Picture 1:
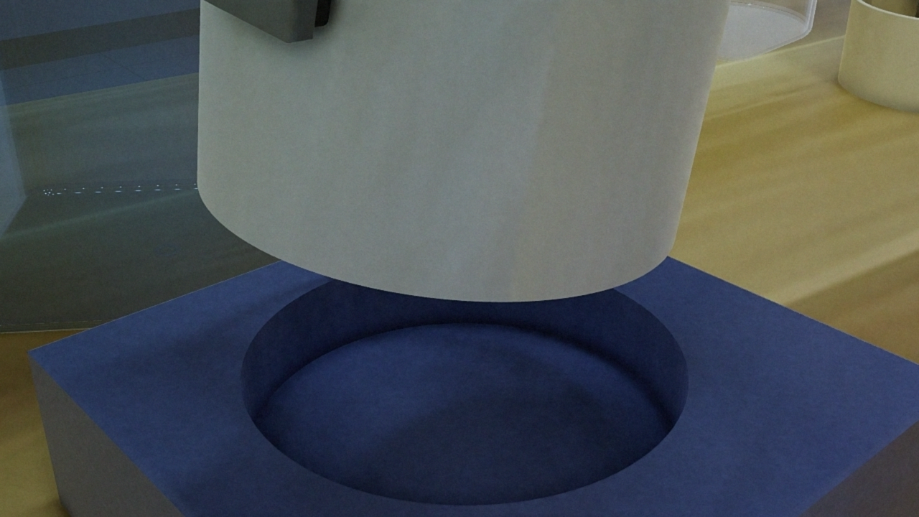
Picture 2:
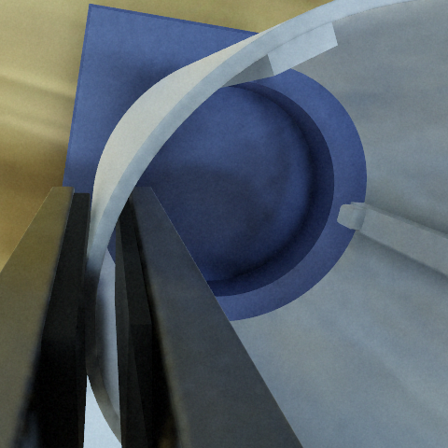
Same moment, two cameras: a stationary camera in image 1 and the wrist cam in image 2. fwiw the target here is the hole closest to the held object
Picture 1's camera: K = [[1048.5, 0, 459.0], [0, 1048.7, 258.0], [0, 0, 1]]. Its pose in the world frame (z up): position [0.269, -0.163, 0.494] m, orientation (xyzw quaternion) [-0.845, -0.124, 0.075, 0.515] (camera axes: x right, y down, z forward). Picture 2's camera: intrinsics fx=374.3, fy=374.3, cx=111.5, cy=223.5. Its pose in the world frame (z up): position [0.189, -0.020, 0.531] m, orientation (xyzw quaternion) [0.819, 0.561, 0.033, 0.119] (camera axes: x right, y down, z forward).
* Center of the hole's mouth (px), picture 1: [464, 358]
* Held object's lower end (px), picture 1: [440, 188]
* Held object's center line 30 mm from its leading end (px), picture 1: [461, 18]
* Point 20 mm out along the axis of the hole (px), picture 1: [464, 265]
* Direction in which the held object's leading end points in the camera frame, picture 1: [-0.12, 0.90, 0.43]
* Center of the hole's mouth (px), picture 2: [220, 195]
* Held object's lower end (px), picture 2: [232, 205]
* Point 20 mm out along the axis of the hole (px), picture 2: [231, 204]
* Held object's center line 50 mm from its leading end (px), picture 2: [330, 282]
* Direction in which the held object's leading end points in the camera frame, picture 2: [-0.02, -0.31, 0.95]
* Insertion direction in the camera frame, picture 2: [0.08, -0.23, 0.97]
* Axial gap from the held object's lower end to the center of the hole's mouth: 35.8 mm
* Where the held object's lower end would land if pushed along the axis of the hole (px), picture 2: [211, 188]
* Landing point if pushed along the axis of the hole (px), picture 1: [441, 361]
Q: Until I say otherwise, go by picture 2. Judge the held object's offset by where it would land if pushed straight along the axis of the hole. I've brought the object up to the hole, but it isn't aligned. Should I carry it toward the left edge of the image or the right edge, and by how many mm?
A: The right edge, 3.6 mm
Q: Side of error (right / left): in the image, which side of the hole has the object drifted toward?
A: Left
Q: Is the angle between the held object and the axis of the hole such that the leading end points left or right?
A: Left
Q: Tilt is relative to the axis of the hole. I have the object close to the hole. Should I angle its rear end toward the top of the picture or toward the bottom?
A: Top
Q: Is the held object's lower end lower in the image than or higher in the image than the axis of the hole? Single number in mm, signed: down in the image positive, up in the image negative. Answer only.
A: -2.7
